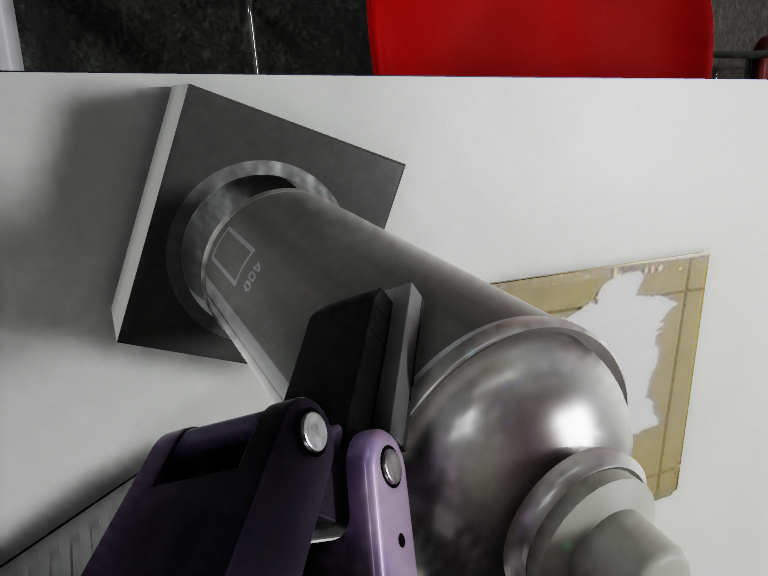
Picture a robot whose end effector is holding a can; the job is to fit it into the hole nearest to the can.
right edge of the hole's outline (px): (337, 247)
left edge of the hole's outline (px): (181, 262)
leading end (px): (285, 270)
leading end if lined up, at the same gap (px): (285, 272)
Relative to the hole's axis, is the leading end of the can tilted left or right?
left
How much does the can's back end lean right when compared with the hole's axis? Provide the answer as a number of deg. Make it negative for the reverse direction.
2
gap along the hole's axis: 33.5 mm
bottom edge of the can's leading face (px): (287, 346)
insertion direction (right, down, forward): [-0.42, -0.26, 0.87]
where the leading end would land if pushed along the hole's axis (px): (263, 252)
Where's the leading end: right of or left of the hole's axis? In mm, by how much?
0.1 mm right
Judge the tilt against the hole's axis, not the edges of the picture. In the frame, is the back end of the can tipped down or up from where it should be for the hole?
down
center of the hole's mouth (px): (263, 254)
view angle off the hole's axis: 19°
